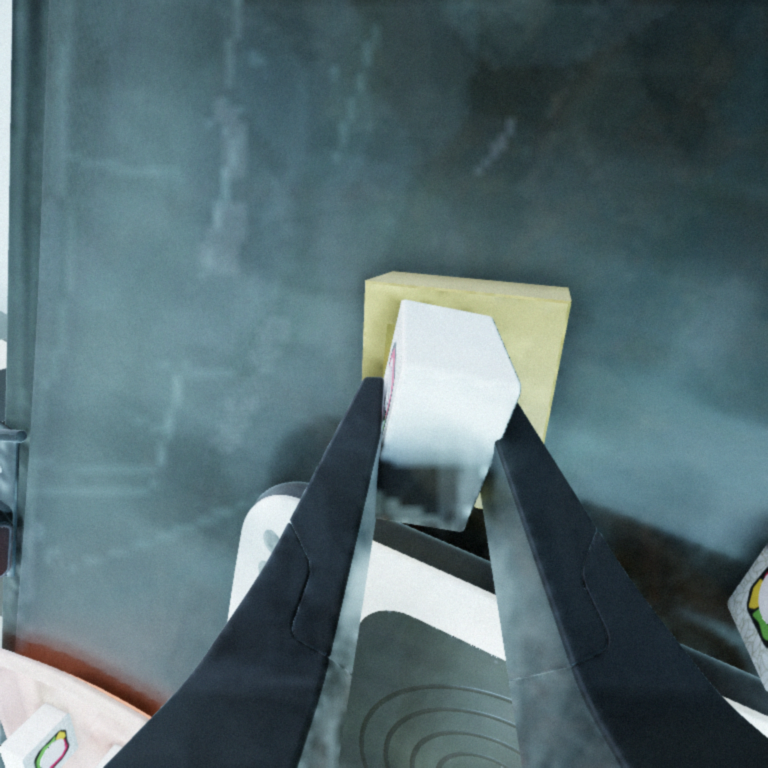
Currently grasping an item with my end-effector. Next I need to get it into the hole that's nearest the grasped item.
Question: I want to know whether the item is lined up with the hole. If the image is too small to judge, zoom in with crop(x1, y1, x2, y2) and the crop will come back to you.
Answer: crop(260, 160, 650, 550)
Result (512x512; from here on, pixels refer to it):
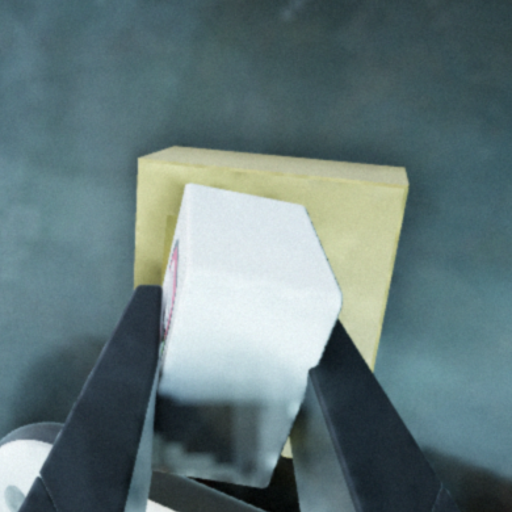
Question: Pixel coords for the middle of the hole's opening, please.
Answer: (209, 308)
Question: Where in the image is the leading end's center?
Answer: (219, 282)
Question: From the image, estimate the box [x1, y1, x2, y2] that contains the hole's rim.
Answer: [156, 214, 272, 396]
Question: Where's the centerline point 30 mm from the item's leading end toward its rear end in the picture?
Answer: (230, 391)
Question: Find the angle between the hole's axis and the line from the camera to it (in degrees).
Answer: 25°
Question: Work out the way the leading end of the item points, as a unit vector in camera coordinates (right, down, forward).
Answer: [0.03, -0.52, 0.85]
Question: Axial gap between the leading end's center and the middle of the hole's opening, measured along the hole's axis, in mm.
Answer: 12.4 mm
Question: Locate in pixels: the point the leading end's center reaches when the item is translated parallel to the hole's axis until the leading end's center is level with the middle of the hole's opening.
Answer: (234, 263)
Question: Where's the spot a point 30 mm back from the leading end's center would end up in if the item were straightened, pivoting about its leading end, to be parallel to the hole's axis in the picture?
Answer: (167, 348)
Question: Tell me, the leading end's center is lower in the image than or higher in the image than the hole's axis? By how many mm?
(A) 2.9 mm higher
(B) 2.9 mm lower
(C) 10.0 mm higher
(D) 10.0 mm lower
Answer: C
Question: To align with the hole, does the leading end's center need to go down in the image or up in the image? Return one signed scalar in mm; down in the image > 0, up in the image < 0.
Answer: 10.0
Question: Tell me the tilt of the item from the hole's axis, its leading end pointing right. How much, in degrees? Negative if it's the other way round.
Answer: -17
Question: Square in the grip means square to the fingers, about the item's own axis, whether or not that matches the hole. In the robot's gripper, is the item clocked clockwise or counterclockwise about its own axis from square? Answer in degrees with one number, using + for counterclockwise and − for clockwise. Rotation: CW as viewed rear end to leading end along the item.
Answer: -11
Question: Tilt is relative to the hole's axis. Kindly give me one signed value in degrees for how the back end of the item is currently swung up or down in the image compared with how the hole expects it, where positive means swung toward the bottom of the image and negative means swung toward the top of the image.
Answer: +12°
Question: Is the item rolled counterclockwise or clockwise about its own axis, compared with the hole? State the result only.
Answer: Clockwise
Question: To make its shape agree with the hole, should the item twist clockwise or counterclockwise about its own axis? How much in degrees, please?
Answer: Counterclockwise, 10°
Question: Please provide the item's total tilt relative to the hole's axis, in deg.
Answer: 21°
